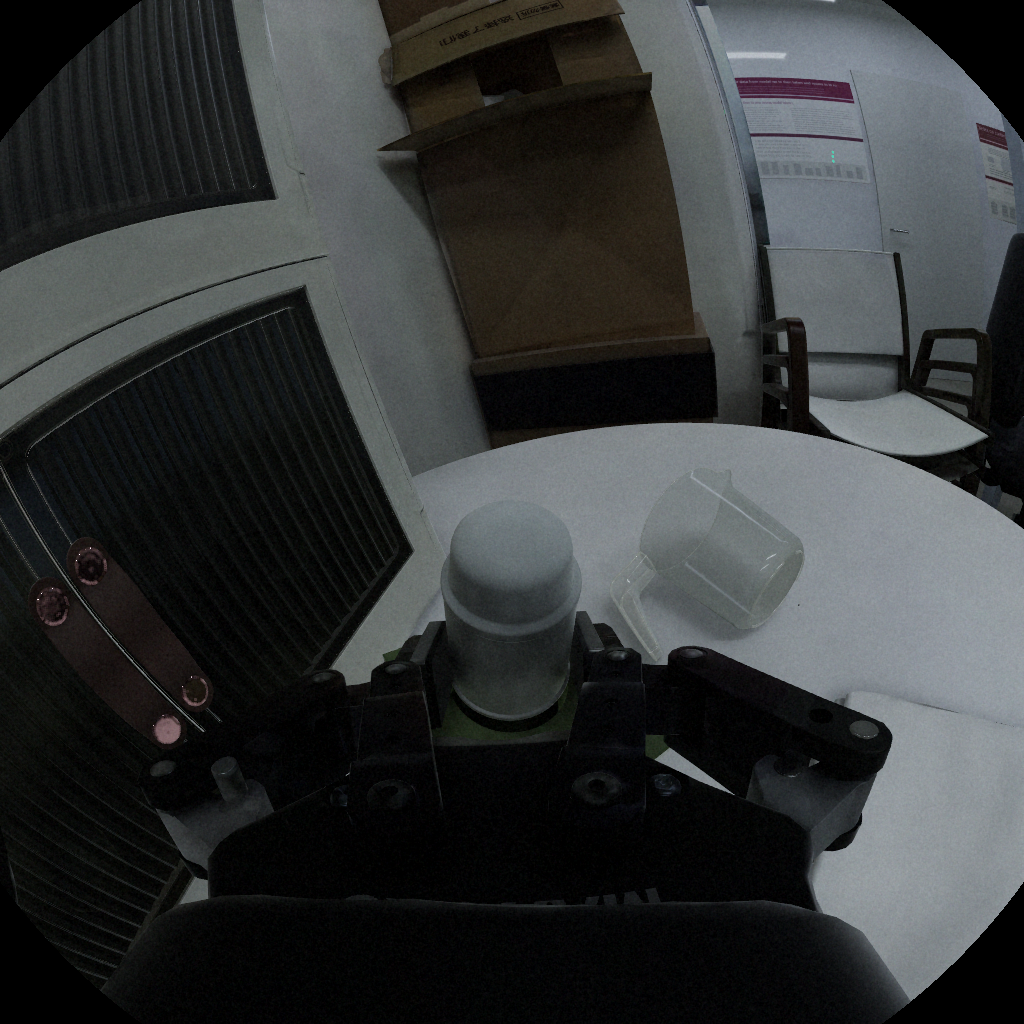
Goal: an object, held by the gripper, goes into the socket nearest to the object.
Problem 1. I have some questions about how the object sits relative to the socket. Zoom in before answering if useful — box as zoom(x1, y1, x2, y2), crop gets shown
zoom(350, 460, 710, 820)
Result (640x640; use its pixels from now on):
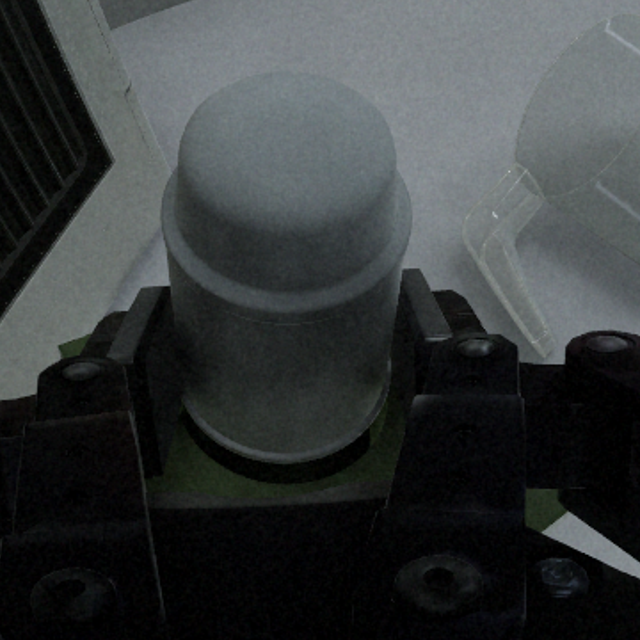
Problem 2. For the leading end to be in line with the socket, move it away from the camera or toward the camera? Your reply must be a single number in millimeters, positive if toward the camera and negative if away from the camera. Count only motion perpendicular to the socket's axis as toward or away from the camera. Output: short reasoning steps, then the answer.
Leading end at (283, 366), socket at (282, 387)
Gap along the axis ≈ 5.0 mm
Pushed straight in, it lands at (281, 378)
Its miss has a component of 8.4 px away from the camera
Scale that way ≈ 4.02 px/mm
Offset = 8.4 / 4.02 = 2.1 mm
So: +2.1
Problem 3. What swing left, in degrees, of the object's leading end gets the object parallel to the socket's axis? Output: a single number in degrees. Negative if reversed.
+3
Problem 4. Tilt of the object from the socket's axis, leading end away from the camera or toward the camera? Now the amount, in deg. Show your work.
If it were straight, the object would be seen about 32° from end-on
It's seen about 26° from end-on
Its tail end leans 32 - 26 = 6° toward the camera, so its leading end points away from the camera
So: Away, 6 degrees
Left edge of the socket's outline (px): (177, 369)
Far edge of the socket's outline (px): (296, 304)
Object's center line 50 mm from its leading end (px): (289, 221)
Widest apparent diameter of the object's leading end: 213 px
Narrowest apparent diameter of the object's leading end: 186 px
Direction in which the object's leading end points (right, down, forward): [-0.03, 0.73, 0.69]
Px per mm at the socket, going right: 4.8
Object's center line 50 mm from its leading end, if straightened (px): (310, 199)
